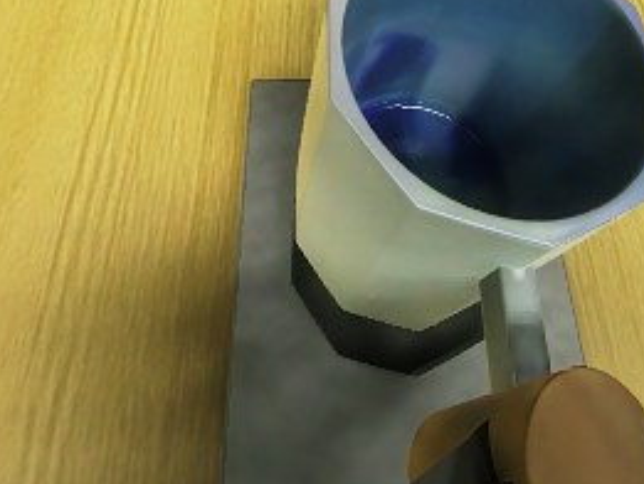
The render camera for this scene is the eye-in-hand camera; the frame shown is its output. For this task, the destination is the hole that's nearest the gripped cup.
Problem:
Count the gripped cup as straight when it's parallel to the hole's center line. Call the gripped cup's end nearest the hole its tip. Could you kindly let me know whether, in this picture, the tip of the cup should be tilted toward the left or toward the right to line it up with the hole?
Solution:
The tip should be tilted toward the right.
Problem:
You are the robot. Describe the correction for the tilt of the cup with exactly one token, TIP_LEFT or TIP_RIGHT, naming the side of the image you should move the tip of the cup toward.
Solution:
TIP_RIGHT
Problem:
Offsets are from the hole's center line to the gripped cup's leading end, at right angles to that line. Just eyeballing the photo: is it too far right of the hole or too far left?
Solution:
It's too far left.
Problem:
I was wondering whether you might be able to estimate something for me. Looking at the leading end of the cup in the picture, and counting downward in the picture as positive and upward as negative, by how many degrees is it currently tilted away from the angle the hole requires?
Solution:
+7°
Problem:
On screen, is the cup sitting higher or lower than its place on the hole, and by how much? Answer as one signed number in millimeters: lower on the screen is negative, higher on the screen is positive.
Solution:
+9.4 mm
